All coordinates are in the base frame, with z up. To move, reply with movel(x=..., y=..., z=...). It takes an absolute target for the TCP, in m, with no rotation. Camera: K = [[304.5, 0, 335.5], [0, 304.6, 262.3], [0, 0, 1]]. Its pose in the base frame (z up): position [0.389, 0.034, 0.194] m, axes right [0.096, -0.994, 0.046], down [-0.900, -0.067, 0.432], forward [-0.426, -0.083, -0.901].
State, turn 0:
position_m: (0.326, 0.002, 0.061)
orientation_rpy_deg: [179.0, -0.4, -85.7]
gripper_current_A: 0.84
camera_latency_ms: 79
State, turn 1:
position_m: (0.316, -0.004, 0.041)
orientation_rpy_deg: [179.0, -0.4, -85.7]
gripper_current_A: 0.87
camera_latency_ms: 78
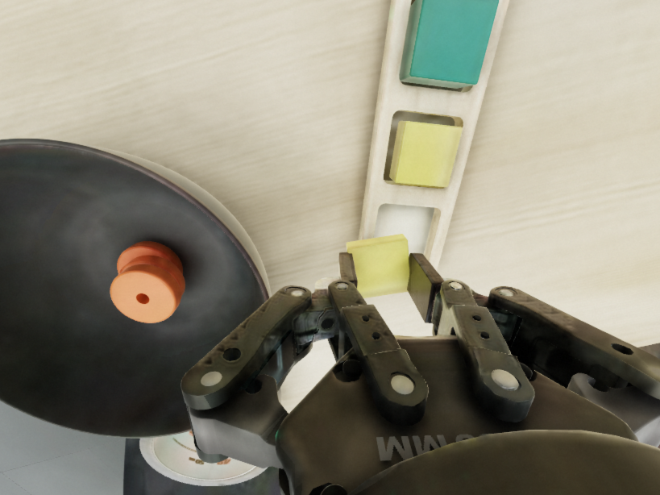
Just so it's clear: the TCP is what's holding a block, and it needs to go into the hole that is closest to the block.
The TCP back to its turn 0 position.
movel(x=0.326, y=0.002, z=0.061)

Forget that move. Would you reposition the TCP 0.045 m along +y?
movel(x=0.316, y=0.041, z=0.041)
